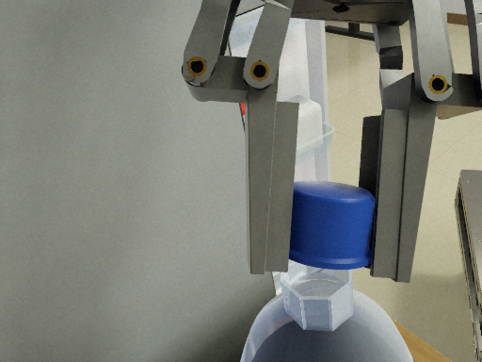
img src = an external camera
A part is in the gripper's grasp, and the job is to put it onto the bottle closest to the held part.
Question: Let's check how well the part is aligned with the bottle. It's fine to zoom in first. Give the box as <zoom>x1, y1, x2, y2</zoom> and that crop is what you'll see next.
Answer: <zoom>220, 160, 390, 330</zoom>
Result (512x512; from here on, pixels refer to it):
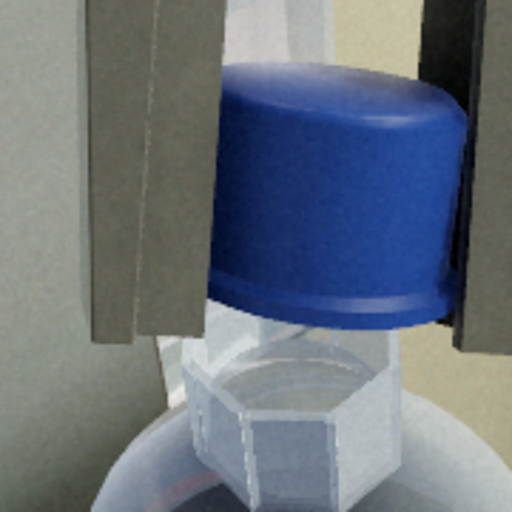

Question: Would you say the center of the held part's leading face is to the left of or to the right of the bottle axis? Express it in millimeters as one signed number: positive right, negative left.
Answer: 3

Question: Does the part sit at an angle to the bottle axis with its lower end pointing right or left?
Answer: Left

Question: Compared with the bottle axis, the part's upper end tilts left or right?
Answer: Right

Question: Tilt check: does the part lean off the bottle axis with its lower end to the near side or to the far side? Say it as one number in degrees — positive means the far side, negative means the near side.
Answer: -29

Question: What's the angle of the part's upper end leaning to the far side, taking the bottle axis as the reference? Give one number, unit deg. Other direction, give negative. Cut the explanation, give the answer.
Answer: 29
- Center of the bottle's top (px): (288, 330)
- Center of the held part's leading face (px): (309, 273)
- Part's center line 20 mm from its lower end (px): (327, 109)
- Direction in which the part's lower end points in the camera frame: [-0.07, 0.98, 0.18]
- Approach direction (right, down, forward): [0.17, 0.78, 0.60]
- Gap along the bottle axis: 9 mm
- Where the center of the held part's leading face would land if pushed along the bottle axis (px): (312, 323)
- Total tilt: 30 deg
